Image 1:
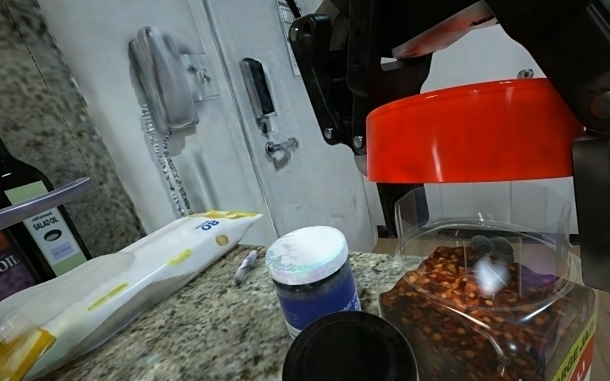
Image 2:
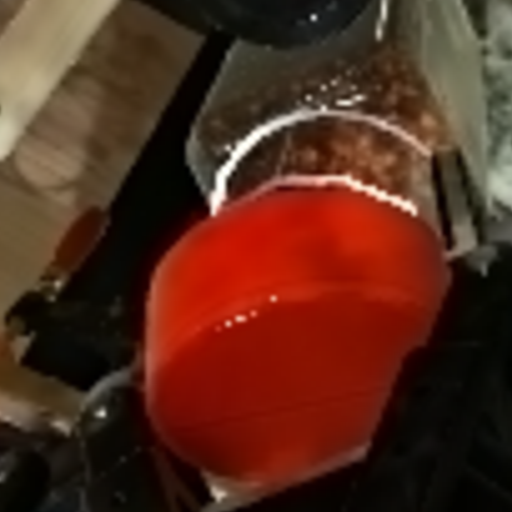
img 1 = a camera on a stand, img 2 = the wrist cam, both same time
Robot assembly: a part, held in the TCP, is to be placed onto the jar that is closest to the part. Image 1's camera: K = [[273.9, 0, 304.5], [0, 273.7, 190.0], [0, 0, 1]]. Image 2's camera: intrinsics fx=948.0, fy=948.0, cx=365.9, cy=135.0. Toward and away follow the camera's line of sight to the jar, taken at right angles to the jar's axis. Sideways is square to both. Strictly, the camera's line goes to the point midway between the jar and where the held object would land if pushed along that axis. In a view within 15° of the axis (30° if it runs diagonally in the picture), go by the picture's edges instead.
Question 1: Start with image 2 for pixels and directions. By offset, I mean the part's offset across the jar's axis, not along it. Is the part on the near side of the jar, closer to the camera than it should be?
Yes

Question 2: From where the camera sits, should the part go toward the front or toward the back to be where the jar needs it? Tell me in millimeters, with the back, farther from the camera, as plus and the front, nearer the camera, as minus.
+4 mm

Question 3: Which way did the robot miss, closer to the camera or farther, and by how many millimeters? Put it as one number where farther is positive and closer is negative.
-4 mm

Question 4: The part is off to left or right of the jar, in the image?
Left

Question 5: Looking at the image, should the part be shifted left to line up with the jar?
No

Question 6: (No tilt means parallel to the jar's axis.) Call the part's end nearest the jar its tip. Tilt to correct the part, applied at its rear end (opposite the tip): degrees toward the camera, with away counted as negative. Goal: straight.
10°

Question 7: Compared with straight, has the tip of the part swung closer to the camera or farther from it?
closer

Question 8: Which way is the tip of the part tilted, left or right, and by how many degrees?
Left, 14 degrees

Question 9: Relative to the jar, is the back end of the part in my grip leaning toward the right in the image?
Yes
